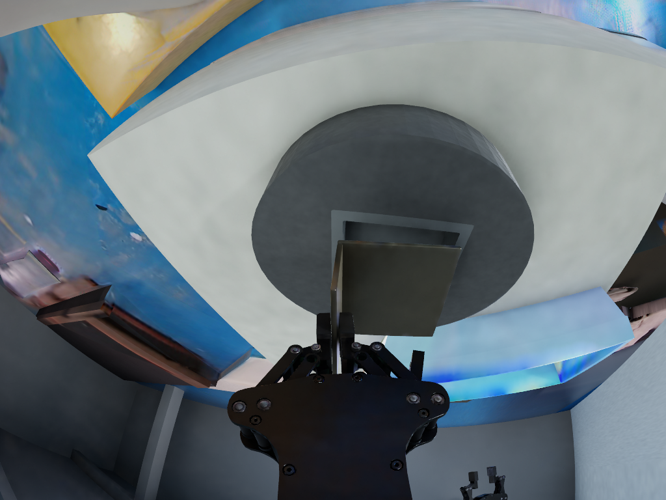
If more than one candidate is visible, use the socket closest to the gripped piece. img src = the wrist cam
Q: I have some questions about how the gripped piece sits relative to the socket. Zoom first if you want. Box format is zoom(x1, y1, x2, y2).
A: zoom(290, 170, 570, 450)
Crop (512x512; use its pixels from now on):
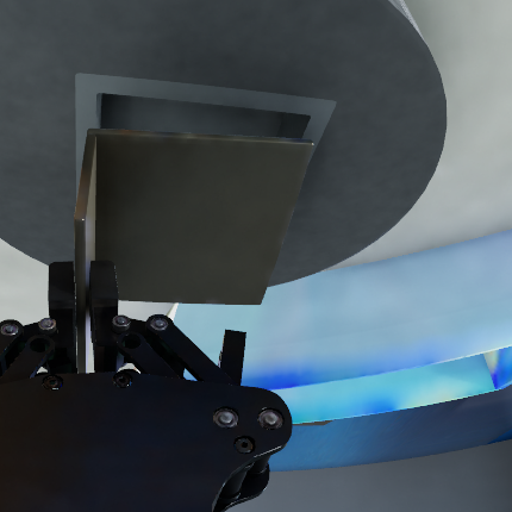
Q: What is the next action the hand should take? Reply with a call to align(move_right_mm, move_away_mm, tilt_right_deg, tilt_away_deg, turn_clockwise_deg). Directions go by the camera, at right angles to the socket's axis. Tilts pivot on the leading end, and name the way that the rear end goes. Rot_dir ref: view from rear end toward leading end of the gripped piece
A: align(-0.2, 9.2, -4, 12, 2)
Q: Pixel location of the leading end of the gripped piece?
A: (188, 227)
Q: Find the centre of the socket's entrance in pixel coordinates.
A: (188, 180)
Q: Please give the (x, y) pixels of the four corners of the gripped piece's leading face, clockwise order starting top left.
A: (87, 126), (312, 138), (260, 300), (87, 293)
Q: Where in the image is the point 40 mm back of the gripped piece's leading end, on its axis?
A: (194, 321)
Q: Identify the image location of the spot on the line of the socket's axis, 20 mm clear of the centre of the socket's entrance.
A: (187, 223)
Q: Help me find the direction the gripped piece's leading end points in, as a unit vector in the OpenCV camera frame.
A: [0.10, -0.59, 0.80]
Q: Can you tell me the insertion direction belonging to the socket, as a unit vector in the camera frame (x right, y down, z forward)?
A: [0.13, -0.75, 0.65]
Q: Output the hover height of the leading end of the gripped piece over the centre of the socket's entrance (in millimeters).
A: 27.7 mm
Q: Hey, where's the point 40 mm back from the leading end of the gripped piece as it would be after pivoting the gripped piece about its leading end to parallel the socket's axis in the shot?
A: (184, 335)
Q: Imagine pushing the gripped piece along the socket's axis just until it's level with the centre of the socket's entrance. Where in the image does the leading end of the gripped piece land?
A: (188, 165)
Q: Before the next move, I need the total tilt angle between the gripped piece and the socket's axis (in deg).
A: 13°
